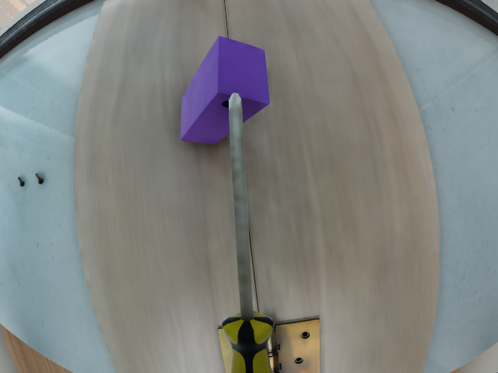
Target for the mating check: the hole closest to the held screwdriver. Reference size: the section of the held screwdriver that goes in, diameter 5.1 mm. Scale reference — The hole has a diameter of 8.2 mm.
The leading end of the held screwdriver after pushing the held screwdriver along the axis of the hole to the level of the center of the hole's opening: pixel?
[234, 86]

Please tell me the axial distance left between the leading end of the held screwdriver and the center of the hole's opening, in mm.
3

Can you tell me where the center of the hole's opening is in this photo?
[230, 104]

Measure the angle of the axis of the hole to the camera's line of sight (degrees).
62

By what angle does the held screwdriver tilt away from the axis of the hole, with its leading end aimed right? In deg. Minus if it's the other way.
-1

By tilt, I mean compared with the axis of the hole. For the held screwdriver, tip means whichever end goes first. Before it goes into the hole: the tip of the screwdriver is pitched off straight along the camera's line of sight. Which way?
Toward the lens

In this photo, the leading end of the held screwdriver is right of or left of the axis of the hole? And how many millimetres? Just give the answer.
2 mm right

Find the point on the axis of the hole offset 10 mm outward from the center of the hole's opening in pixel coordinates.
[230, 123]

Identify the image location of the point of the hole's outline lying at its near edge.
[230, 99]

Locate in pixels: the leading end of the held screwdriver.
[234, 93]

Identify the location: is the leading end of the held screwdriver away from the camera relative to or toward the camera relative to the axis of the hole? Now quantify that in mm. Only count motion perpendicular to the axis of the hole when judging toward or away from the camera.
16 mm toward

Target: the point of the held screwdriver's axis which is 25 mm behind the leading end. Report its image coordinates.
[237, 153]
